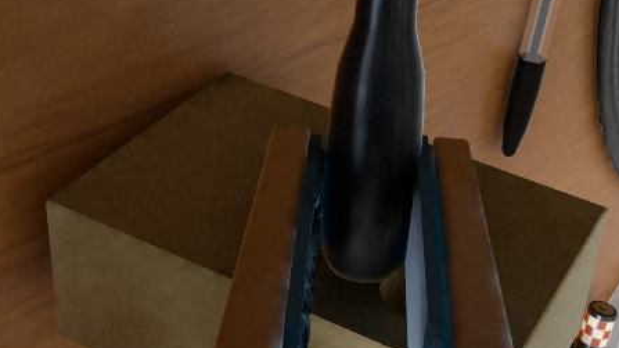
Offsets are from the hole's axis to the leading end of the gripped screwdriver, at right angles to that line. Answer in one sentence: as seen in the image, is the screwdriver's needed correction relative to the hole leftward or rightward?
Its needed correction is rightward.
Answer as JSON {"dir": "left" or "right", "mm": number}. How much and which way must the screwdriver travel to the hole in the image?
{"dir": "right", "mm": 11.3}
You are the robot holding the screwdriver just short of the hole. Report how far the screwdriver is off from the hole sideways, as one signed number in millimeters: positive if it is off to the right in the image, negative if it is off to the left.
-11.3 mm
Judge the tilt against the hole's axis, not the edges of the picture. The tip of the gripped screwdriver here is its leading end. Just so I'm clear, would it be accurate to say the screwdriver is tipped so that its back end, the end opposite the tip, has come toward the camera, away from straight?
No
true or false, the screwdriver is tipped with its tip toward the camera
true
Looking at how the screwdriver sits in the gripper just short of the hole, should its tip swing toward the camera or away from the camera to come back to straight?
Its tip should swing 9° away from the camera.
